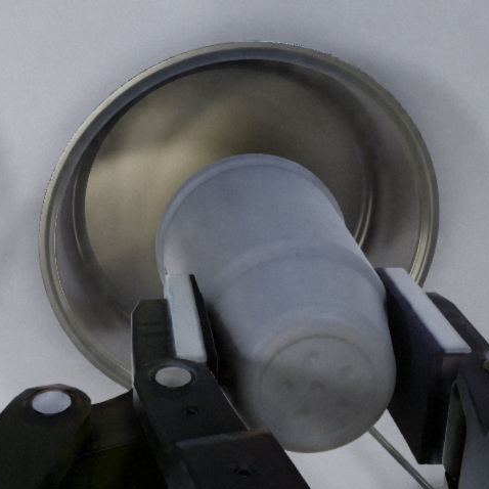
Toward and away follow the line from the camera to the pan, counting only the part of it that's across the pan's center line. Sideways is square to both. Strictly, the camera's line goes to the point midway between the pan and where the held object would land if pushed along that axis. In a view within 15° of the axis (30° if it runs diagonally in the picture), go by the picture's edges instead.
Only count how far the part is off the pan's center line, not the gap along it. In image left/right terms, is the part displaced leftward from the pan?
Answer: No
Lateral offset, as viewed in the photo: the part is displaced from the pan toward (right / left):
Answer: Right
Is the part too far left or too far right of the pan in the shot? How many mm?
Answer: Right, 1.8 mm
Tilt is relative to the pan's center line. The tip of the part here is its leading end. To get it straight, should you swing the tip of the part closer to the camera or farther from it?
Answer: closer
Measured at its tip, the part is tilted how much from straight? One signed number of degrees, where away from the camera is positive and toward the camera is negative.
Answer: +5°
